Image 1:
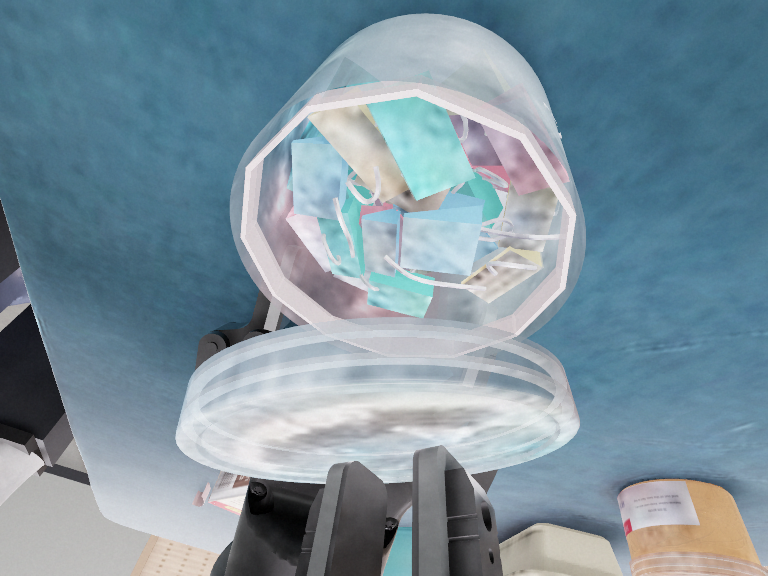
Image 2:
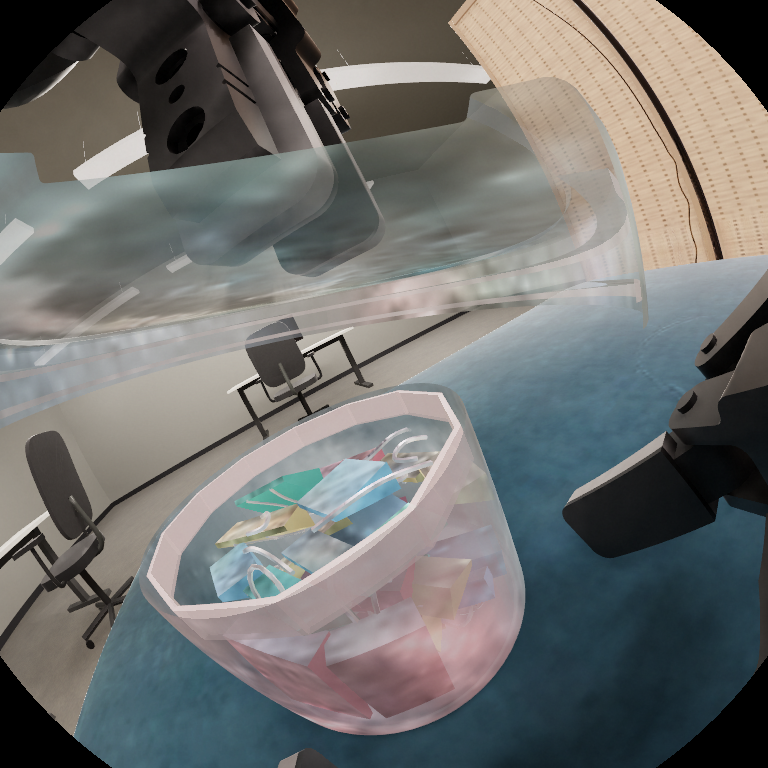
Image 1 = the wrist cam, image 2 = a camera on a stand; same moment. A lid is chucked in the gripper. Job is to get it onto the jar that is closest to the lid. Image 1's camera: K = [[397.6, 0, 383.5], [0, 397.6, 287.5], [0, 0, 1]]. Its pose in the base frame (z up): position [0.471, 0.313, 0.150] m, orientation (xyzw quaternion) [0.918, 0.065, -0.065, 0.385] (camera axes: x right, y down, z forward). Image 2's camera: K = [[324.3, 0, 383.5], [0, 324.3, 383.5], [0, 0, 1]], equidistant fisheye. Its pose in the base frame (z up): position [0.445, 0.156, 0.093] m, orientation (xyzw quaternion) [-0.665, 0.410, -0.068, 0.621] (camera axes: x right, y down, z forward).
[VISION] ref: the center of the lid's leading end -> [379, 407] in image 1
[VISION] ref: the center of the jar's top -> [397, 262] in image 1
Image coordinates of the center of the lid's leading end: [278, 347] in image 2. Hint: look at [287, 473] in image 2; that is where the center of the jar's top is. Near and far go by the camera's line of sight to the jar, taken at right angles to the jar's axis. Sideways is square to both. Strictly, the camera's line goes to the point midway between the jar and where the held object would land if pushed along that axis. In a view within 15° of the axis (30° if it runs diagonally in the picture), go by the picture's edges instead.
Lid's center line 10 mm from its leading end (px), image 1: [380, 443]
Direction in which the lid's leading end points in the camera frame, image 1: [-0.04, -0.82, 0.57]
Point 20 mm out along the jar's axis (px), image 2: [249, 408]
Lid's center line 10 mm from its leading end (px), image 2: [268, 289]
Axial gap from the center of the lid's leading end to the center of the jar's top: 29.4 mm
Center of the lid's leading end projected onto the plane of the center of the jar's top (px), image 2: [354, 488]
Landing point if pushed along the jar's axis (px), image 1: [394, 328]

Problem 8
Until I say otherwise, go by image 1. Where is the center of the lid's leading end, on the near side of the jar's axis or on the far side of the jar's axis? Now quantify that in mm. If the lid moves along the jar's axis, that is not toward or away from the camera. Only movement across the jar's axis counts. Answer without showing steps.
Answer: Far side, 29.9 mm

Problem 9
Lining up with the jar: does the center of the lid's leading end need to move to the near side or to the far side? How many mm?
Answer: Near side, 29.9 mm

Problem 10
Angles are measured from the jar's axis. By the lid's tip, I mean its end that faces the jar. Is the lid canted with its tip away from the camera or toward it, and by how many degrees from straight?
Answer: Tip toward the camera, 9°

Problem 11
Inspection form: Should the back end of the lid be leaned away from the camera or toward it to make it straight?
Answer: The back end should be leaned 9° toward the camera.

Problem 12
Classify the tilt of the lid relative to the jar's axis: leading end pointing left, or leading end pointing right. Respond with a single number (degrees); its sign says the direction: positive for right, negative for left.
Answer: -13

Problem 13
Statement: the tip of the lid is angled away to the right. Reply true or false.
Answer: false
